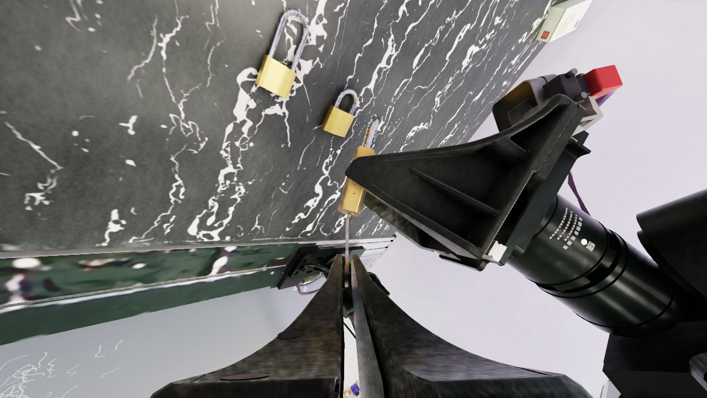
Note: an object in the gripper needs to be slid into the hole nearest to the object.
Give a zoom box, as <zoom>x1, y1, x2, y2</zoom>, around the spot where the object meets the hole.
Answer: <zoom>290, 190, 390, 290</zoom>
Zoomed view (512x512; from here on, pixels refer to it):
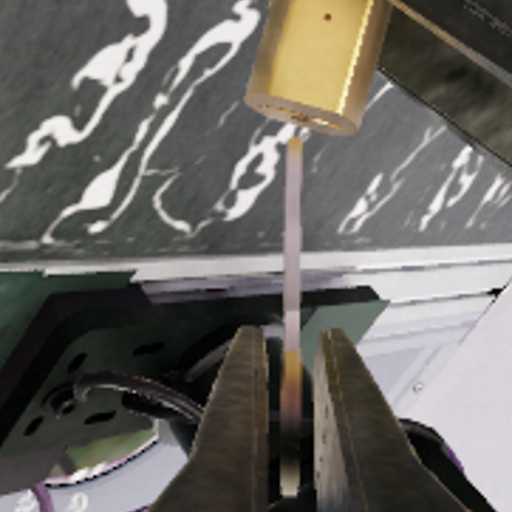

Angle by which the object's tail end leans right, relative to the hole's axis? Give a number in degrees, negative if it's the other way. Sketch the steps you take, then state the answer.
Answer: Leading end at [294, 137]
30 mm back along its center line: [290, 389]
If it were straight, that would be at [226, 378]
The difference has a component of 64.3 px right
At about 8.36 px/mm, that's 64.3 / 8.36 = 7.7 mm
Its tail end leans asin(7.7 / 30) = 15° that way, so its leading end points left
=> 15

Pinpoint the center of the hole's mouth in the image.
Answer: [300, 119]

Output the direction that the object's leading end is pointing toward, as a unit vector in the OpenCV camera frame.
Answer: [0.01, -0.99, 0.17]

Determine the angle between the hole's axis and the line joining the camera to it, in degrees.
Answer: 87°

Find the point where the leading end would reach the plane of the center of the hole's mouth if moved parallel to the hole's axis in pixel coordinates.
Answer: [300, 115]

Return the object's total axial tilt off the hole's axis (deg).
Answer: 15°
